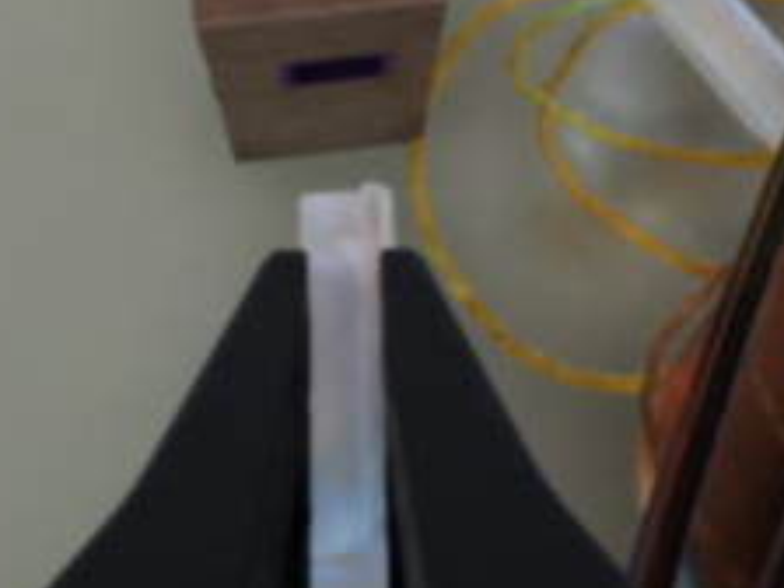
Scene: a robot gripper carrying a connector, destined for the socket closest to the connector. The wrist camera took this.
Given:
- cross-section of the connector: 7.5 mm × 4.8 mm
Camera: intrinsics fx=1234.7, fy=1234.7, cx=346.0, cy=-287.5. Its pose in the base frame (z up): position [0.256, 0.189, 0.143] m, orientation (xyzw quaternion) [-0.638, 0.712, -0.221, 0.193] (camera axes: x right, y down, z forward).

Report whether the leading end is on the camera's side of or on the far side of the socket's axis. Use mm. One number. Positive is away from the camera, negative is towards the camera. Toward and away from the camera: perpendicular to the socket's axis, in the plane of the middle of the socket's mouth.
0.1

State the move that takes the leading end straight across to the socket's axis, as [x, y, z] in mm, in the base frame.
[0.0, -0.4, 0.1]

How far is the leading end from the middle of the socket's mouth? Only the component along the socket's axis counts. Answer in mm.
10.5 mm

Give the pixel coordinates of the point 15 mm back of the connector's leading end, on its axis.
(348,380)

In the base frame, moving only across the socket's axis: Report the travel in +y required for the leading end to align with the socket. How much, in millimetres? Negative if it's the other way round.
-0.4

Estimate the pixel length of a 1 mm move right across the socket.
10.7

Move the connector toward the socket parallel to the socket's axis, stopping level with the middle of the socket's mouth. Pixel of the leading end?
(332,71)

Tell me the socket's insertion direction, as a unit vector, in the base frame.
[1.00, 0.00, 0.00]

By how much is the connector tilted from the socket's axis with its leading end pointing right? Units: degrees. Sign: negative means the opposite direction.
5

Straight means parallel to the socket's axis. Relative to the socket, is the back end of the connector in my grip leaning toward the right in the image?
No

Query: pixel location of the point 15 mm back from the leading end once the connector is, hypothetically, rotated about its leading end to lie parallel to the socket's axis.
(365,378)

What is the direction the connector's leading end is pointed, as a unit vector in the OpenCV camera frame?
[-0.02, -0.87, 0.50]

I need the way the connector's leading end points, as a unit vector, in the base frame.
[0.99, -0.09, 0.07]

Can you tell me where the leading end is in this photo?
(345,188)

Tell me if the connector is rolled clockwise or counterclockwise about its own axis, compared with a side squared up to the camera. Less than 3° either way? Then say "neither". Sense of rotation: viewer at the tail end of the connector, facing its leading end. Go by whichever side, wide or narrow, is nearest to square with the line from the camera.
counterclockwise

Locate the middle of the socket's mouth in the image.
(337,70)

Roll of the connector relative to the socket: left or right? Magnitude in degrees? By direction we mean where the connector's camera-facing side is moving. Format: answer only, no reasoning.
18° left

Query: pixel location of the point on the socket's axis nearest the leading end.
(349,187)

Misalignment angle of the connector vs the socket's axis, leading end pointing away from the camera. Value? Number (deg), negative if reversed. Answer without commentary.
-4

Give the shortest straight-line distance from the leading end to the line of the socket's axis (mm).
0.5
